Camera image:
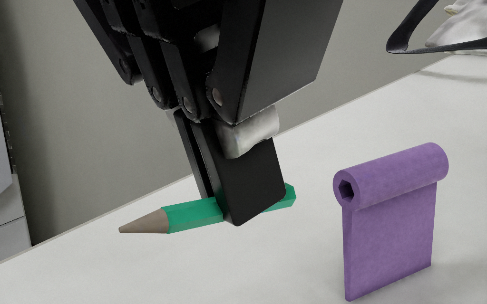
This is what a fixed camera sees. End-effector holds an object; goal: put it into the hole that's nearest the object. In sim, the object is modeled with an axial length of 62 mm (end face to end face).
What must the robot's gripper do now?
Swing the object's back end 5° toward the bottom of the picture and 5° away from the viewer, pivoting on its leading end. Move the object 5.2 mm toward the bottom of the picture and 6.1 mm away from the viewer. Then slide it straight in.
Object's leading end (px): (289, 194)
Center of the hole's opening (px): (346, 191)
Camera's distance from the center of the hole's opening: 24.0 cm
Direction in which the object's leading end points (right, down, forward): [0.83, -0.13, 0.54]
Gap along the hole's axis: 27.2 mm
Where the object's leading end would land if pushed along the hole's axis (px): (351, 174)
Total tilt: 7°
